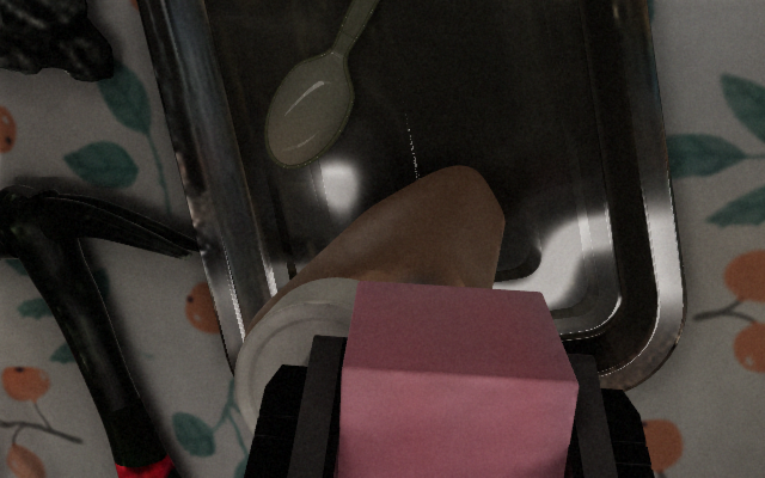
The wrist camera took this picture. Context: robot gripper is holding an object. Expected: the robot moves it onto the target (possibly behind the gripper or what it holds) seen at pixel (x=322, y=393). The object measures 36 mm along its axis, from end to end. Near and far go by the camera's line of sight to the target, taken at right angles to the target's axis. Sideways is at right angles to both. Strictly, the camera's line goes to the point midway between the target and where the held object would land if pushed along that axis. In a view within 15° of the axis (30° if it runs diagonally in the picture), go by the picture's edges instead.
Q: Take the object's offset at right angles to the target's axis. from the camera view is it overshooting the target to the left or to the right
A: to the right
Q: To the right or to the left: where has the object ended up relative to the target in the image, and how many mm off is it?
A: To the right, 19.7 mm
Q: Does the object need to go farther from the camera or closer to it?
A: Farther from the camera, by 21.2 mm.
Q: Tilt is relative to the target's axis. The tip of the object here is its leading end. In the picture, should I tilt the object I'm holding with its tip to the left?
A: No
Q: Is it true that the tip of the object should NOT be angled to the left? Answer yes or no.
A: yes
